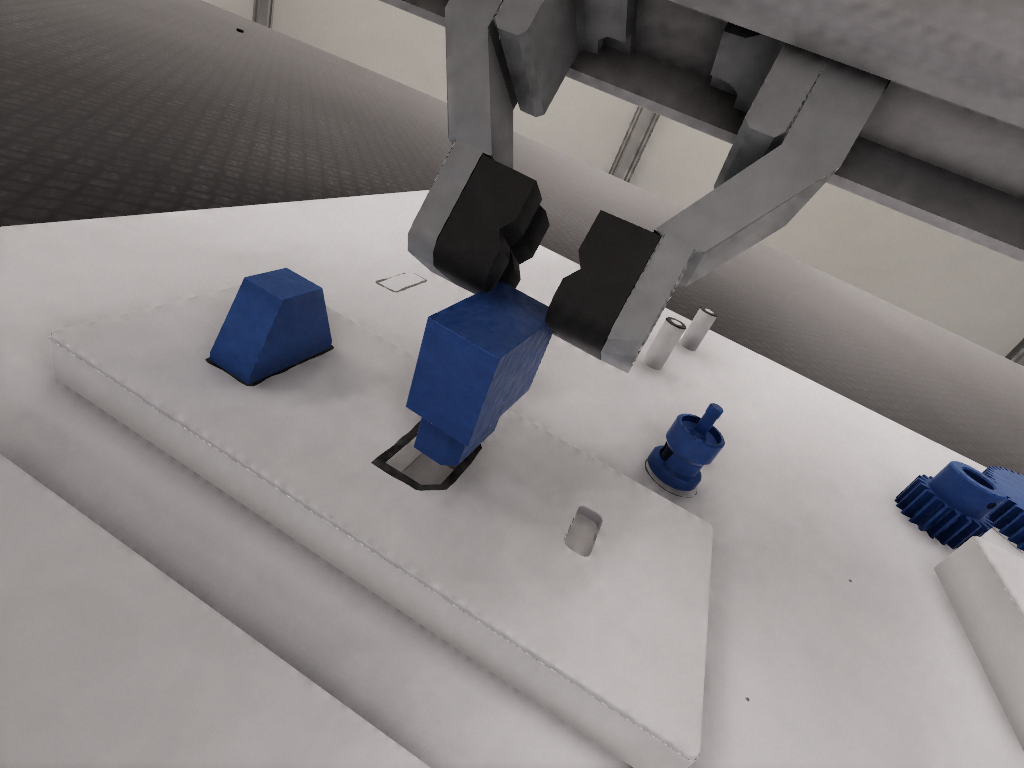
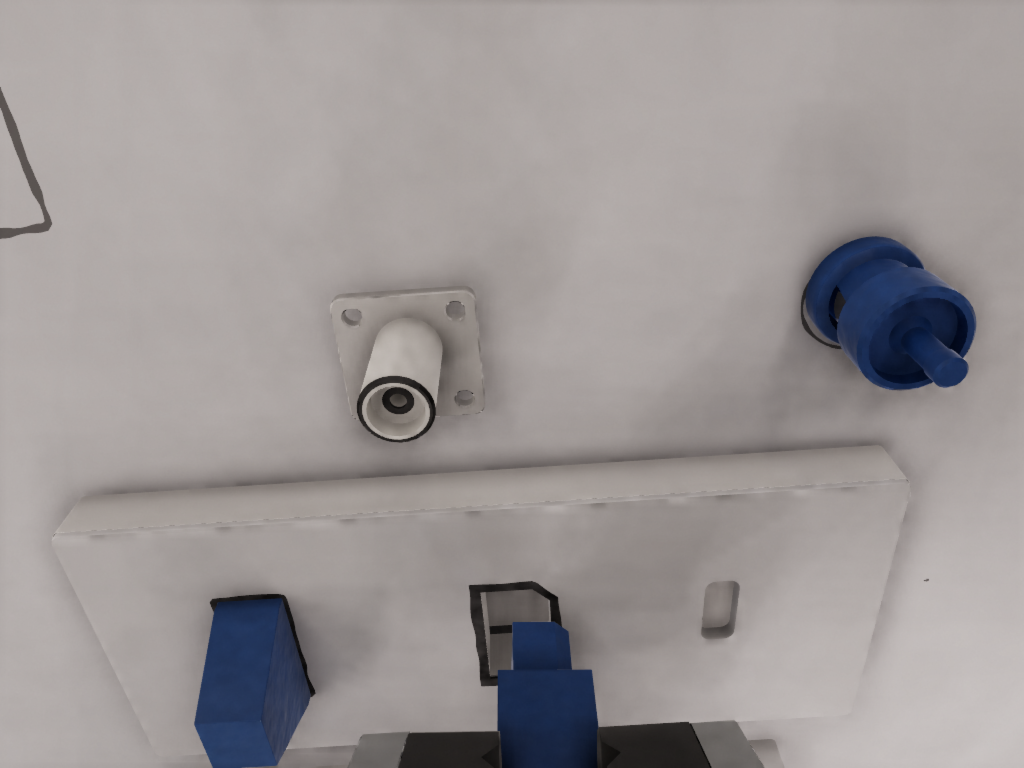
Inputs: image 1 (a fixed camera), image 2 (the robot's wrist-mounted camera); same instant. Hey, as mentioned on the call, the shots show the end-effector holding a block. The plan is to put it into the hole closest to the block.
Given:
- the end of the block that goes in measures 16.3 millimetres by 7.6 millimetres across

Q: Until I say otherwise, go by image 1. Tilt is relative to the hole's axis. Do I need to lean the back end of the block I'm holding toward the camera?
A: No.
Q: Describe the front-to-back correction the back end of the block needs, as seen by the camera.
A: Leaning away from the camera
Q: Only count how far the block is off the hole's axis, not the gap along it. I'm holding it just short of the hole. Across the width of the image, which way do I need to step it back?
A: To the left.
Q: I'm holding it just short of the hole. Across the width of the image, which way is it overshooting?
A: To the right.
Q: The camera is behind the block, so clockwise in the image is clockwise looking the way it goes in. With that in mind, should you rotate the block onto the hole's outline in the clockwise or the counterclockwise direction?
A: Rotate it in the counterclockwise direction.
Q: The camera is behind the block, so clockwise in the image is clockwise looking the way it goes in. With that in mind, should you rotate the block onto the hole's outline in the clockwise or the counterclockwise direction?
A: Rotate it in the counterclockwise direction.
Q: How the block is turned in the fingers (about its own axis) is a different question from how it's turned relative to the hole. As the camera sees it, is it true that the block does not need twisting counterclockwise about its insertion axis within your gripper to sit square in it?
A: No
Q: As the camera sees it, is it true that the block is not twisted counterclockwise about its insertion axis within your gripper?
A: Yes
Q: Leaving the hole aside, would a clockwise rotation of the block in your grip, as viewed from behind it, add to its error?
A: Yes
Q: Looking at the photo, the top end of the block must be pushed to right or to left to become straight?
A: right
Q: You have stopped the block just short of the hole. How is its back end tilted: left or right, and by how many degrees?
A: Left, 2.1°
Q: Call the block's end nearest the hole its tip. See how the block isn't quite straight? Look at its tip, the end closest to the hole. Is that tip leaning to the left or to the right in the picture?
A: Right
